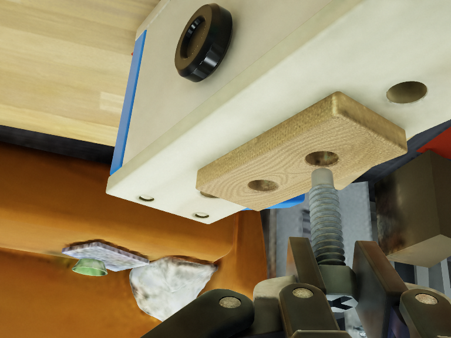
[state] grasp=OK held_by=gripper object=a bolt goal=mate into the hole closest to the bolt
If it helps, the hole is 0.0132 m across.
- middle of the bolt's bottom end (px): (321, 173)
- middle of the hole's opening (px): (321, 159)
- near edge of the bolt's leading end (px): (321, 167)
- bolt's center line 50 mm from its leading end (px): (331, 297)
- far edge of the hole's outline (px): (322, 166)
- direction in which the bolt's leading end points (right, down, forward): [0.05, -0.82, 0.57]
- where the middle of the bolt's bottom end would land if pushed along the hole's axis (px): (321, 157)

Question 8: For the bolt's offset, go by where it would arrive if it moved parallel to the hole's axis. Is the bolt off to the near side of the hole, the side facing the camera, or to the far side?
near

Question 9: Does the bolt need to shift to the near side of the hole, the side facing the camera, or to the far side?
far

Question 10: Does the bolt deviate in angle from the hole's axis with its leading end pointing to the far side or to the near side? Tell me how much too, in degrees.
far side, 8°

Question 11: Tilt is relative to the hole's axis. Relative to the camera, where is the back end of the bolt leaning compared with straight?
Toward the camera
